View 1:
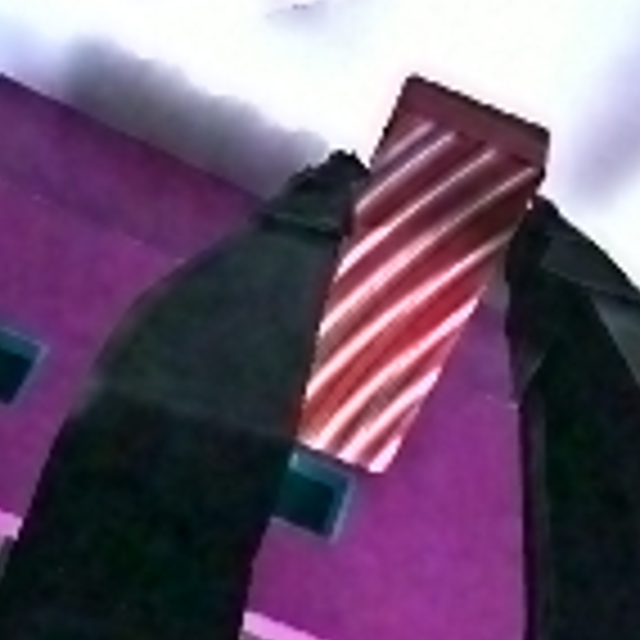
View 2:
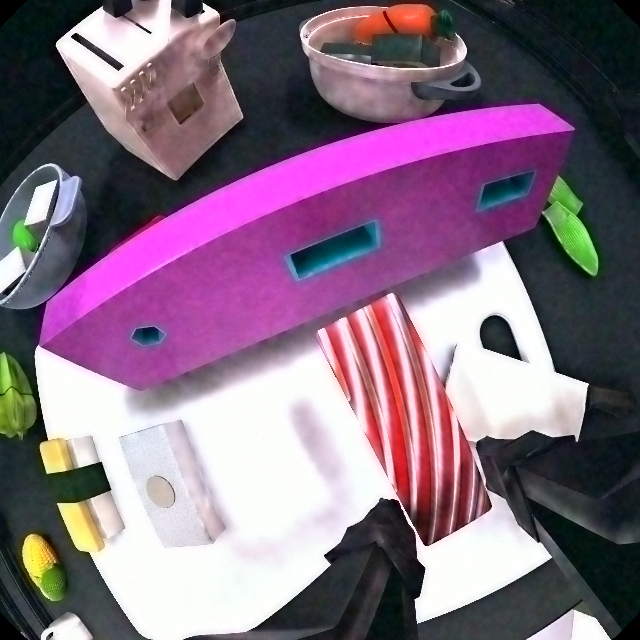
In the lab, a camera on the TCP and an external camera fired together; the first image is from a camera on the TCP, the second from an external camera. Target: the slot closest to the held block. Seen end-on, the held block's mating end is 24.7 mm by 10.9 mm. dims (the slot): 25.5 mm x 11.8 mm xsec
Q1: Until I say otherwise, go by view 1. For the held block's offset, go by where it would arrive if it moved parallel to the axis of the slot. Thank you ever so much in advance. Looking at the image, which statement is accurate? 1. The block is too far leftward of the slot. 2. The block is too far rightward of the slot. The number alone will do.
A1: 2

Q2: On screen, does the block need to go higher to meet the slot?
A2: No

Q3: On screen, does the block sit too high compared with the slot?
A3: Yes

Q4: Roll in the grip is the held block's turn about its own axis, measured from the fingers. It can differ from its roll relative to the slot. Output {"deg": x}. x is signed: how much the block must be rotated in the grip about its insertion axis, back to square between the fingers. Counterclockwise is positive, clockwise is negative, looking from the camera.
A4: {"deg": 8.8}

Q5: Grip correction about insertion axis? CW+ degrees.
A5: -8.8°

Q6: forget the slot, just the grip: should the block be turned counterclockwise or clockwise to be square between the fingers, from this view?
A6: counterclockwise

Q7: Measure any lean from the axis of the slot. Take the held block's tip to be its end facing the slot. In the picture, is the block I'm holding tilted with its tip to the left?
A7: Yes

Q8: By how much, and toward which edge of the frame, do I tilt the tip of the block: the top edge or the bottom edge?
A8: 22.8° toward the top edge

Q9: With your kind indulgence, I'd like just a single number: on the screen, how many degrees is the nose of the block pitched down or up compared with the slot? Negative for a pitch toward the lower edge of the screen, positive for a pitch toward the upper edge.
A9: -22.8°
